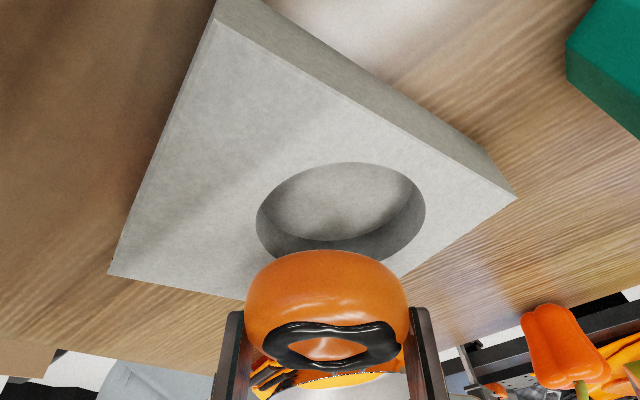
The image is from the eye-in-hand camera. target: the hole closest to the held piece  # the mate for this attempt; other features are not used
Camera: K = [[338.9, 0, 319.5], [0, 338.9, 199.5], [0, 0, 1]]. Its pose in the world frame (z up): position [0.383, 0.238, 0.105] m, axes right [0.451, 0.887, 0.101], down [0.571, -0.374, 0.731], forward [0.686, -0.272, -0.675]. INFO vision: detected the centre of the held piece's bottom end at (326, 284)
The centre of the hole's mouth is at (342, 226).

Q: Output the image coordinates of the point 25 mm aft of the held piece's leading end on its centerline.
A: (327, 349)

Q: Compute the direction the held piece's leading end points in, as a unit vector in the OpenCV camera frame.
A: [-0.01, -0.75, 0.66]

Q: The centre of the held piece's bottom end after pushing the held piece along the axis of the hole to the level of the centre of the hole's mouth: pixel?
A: (323, 264)

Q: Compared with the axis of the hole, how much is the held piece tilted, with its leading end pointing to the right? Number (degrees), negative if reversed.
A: 5.6

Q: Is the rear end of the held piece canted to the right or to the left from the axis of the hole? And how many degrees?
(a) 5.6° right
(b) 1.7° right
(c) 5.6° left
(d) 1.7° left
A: c

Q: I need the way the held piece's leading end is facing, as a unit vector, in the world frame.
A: [0.02, 0.10, -1.00]

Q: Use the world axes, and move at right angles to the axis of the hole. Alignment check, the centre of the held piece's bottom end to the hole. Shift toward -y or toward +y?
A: +y

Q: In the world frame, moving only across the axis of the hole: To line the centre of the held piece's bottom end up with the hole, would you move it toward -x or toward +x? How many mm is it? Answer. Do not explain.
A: -x, 18.9 mm

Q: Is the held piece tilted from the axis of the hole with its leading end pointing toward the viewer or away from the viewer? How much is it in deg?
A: Toward, 0.7°

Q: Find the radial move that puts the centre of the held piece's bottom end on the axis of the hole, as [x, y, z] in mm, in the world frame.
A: [-18.9, 17.0, 0.0]

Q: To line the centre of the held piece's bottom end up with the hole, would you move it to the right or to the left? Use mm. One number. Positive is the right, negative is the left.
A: 9.3

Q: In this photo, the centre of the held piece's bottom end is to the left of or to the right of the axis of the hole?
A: Left

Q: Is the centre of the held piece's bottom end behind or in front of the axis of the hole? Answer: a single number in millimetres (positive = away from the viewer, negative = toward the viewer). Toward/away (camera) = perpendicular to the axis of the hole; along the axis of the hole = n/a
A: 23.6

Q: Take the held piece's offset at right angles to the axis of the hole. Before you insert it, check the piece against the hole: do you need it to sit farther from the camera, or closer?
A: Closer
